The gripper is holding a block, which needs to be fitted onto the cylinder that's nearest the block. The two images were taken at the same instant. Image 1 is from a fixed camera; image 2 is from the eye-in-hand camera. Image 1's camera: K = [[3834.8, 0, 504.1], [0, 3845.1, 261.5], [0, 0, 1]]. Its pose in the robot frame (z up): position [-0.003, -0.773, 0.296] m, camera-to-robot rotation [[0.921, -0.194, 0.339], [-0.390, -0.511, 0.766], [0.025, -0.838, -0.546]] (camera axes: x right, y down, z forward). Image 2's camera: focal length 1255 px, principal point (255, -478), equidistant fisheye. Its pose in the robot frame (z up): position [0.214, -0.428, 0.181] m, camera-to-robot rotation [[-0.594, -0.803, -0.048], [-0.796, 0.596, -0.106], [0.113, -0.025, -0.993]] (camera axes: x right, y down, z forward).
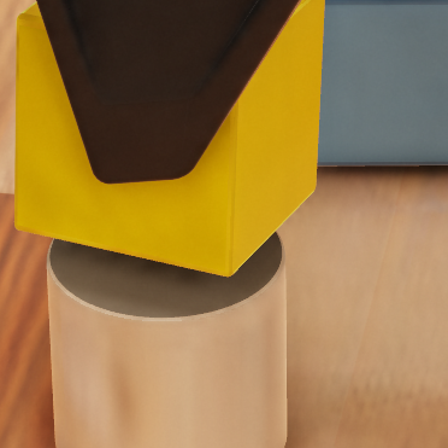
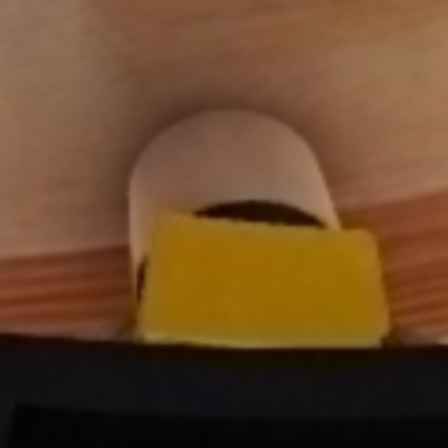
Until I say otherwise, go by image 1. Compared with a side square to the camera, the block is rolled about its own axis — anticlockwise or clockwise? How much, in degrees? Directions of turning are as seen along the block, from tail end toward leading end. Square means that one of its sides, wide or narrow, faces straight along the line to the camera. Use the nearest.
24° clockwise
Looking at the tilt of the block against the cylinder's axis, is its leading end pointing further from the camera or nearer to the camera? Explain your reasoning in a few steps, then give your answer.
If it were straight, the block would be seen about 58° from end-on
It's seen about 64° from end-on
Its tail end leans 64 - 58 = 6° further from the camera, so its leading end points nearer to the camera
Final answer: Nearer
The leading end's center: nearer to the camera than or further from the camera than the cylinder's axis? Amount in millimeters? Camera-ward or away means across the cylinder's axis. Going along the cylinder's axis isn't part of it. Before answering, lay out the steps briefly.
Image 1: leading end at (167, 211), cylinder at (166, 252)
Image 2: leading end at (253, 311), cylinder at (245, 289)
Let g be the gap along the axis, d the offset away from image 1's camera, and s the offset to the right in image 1
s ≈ 0.3 mm
In image 1 it looks 5.2 mm out along the axis: 0.84 g + 0.54 d = 5.2
In image 2 it looks 0.4 mm across the axis (right is positive): -0.98 d - 0.17 s = 0.4
Solving: g = 6.5 mm, d = -0.5 mm
Final answer: 0.5 mm nearer
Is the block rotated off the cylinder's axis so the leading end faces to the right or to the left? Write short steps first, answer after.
Leading end at (167, 211)
10 mm back along its center line: (169, 139)
If it were straight, that would be at (165, 143)
The difference has a component of 4.0 px to the right
At about 8.01 px/mm, that's 4.0 / 8.01 = 0.5 mm
Its tail end leans asin(0.5 / 10) = 3° that way, so its leading end points to the left
Final answer: Left
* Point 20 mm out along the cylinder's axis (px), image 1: (162, 117)
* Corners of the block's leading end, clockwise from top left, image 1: (12, 231), (109, 145), (317, 190), (229, 281)
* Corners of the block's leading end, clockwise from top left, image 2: (154, 210), (375, 230), (345, 400), (137, 382)
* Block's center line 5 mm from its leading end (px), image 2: (252, 331)
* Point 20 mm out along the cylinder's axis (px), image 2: (262, 372)
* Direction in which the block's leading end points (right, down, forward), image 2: [0.00, 0.04, 1.00]
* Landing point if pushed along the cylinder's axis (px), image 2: (247, 286)
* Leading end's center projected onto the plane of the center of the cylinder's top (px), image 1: (168, 254)
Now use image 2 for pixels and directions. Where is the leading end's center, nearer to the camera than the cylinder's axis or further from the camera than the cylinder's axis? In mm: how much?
0.4 mm nearer
